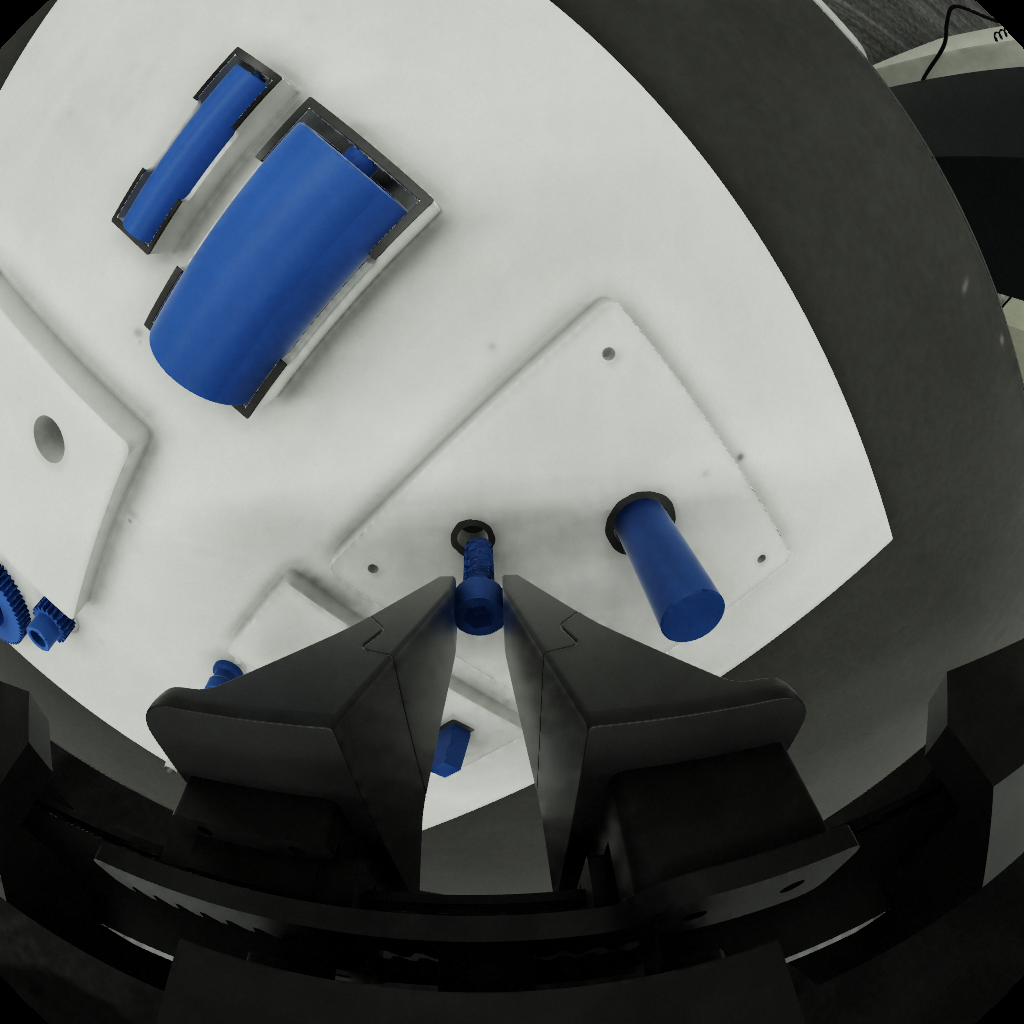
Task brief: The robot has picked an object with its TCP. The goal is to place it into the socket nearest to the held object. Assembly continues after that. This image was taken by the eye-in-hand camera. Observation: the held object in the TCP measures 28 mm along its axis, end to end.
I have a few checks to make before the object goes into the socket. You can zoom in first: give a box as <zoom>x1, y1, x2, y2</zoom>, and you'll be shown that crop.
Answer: <zoom>420, 500, 540, 620</zoom>
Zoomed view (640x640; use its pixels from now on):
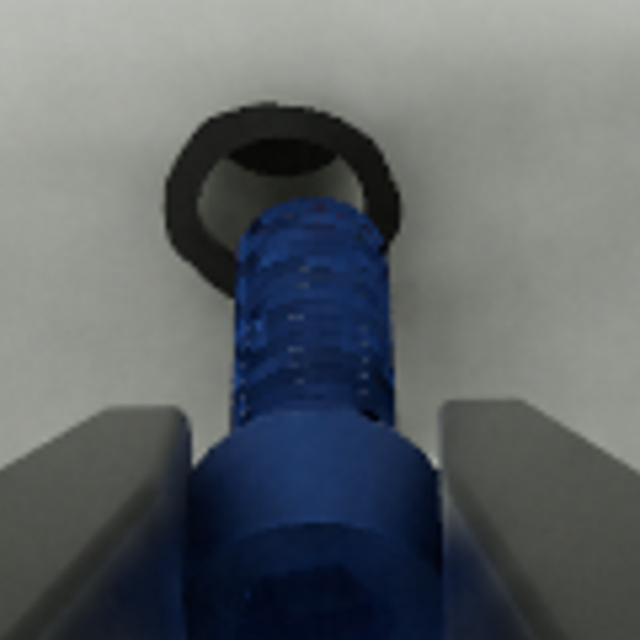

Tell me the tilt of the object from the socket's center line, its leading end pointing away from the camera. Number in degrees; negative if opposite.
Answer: -1

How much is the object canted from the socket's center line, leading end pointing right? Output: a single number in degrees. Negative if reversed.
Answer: 0

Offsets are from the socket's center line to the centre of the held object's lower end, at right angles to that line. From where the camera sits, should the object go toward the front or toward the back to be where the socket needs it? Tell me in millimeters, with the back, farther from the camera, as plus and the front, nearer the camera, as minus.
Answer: -2 mm

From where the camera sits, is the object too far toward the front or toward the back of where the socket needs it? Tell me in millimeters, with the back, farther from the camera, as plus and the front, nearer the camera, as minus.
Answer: +2 mm

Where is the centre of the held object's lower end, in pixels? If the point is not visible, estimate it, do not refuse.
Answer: [312, 259]

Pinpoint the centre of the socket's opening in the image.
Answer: [282, 207]

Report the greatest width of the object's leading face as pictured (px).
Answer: 153

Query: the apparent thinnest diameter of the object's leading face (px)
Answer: 124

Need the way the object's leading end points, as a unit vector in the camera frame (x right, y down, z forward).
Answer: [-0.06, -0.52, 0.85]

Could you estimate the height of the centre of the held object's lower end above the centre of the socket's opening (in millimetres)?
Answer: 2

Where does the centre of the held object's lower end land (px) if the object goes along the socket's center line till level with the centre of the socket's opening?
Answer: [311, 239]

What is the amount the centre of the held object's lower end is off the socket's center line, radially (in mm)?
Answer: 3
